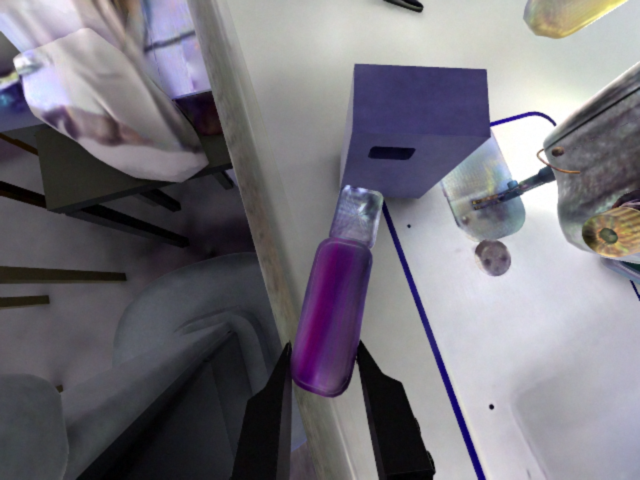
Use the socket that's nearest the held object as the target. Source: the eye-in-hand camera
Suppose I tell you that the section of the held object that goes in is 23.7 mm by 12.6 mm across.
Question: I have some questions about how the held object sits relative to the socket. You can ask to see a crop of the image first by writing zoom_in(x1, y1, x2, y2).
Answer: zoom_in(220, 90, 490, 360)
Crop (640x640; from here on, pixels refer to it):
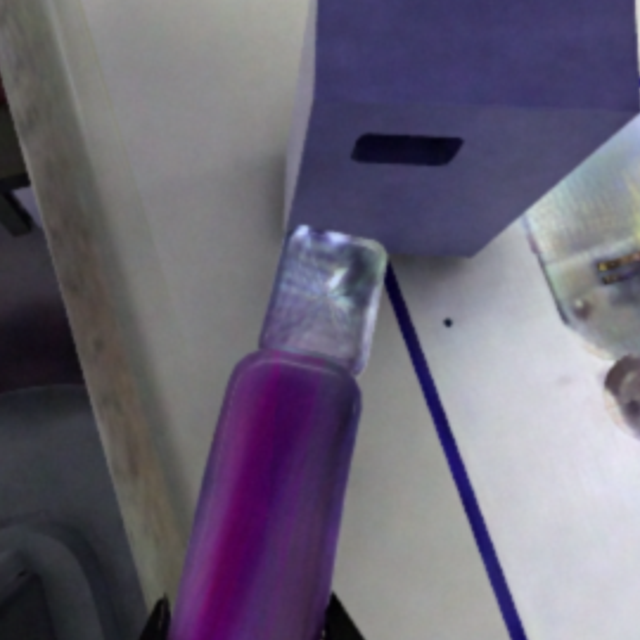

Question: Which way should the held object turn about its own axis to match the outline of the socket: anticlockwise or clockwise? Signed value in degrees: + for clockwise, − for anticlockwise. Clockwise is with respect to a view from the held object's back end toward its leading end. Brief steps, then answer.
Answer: Across its leading end, its midline runs from (290, 231) to (382, 250)
Matched to the socket, that would run from (290, 230) to (382, 251)
So it's rolled about 2° anticlockwise
So: 2

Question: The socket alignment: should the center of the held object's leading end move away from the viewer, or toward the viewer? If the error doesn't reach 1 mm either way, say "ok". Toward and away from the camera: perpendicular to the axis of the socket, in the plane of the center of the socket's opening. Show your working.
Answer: Leading end at (336, 240), socket at (405, 150)
Gap along the axis ≈ 26.0 mm
Pushed straight in, it lands at (338, 136)
Its miss has a component of 17.9 px toward the viewer
Scale that way ≈ 2.1 px/mm
Offset = 17.9 / 2.1 = 8.5 mm
So: away

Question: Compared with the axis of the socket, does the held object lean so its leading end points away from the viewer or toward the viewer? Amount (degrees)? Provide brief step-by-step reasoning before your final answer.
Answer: If it were straight, the held object would be seen about 70° from end-on
It's seen about 62° from end-on
Its back end leans 70 - 62 = 8° toward the viewer, so its leading end points away from the viewer
So: away, 8°
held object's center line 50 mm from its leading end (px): (290, 453)
